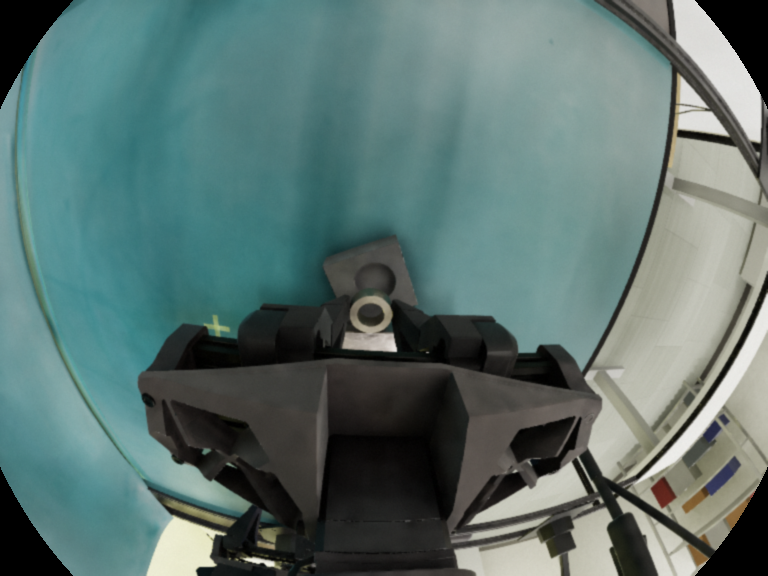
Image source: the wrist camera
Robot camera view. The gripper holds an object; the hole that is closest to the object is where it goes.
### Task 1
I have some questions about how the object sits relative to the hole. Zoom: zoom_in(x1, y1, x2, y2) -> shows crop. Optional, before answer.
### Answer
zoom_in(330, 250, 430, 350)
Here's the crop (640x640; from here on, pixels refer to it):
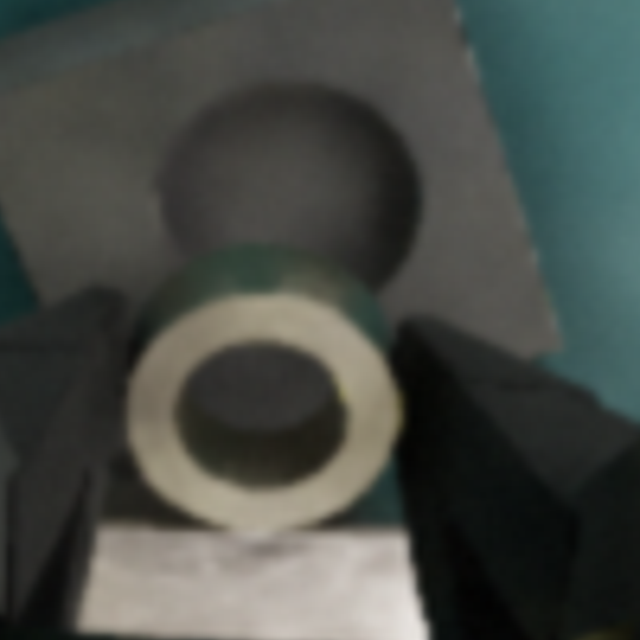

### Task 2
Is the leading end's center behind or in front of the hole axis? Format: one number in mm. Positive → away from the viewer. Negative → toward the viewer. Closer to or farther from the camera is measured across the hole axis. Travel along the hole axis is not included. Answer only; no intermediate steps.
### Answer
5.8

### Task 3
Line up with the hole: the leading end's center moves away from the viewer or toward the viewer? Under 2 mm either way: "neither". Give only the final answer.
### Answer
Toward
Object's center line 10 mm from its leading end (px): (261, 415)
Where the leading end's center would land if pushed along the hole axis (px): (260, 258)
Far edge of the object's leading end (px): (264, 473)
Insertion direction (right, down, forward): [-0.04, -0.43, 0.90]
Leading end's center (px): (261, 361)

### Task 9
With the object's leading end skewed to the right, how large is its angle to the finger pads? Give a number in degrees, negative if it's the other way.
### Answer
0
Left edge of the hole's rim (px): (151, 210)
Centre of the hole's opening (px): (286, 206)
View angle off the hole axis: 25 deg
